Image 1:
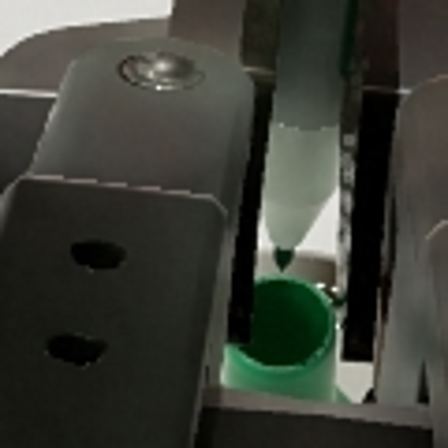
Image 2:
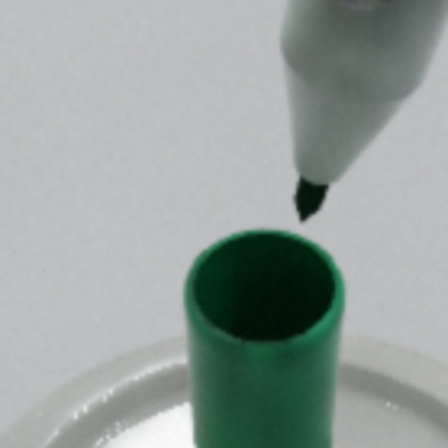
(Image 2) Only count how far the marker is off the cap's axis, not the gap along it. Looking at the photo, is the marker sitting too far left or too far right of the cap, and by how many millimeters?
Too far right, 2.2 mm
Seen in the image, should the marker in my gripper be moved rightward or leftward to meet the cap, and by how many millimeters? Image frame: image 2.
Leftward, 2.2 mm
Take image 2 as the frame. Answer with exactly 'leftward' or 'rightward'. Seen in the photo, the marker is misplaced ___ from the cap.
rightward
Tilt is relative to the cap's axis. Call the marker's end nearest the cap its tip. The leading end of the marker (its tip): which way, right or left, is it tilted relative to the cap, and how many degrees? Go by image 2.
Left, 9.8°
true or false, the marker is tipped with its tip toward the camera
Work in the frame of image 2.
false
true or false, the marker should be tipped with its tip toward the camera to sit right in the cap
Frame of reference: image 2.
true
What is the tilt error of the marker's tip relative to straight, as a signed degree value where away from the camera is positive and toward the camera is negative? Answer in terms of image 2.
+2.1°
